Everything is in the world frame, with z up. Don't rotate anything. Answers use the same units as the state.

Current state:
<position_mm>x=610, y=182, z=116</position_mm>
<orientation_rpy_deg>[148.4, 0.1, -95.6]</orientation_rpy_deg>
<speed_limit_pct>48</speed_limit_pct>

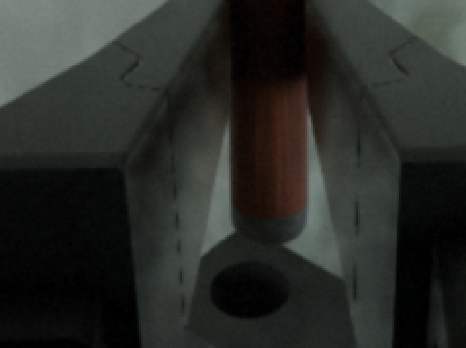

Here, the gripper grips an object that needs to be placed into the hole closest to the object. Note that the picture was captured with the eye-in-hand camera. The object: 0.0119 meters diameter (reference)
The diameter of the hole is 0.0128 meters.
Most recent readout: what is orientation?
[148.4, 0.1, -95.6]
